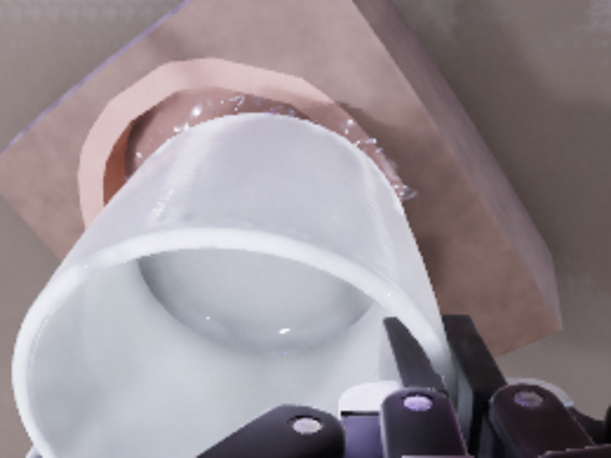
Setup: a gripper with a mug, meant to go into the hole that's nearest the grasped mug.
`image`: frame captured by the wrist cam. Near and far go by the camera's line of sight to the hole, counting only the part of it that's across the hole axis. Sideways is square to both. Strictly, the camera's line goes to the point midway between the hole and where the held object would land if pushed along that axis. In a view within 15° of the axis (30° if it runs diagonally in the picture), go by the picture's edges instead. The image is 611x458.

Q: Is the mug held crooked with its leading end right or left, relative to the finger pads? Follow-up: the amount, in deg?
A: right, 5°
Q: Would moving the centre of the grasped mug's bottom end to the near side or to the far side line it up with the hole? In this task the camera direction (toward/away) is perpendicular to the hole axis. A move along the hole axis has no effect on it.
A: far side
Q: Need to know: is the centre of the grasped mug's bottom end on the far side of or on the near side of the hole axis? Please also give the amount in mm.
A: near side, 10 mm
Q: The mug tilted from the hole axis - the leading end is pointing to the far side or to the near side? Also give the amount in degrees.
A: far side, 3°
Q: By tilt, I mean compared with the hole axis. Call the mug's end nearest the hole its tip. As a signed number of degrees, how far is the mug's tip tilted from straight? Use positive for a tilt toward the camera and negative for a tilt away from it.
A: -3°
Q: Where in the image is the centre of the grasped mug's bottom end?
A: [266, 234]
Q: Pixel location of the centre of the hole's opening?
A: [233, 221]
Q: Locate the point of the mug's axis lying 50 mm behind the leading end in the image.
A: [244, 359]
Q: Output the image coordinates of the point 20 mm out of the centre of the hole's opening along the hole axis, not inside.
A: [215, 259]
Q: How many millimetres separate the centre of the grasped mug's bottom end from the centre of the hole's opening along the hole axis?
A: 14 mm
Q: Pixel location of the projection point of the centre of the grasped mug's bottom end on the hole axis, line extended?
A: [221, 247]
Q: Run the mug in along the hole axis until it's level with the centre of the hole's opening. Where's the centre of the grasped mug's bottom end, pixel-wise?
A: [276, 208]
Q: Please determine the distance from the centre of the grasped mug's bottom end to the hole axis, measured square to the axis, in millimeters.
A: 14 mm
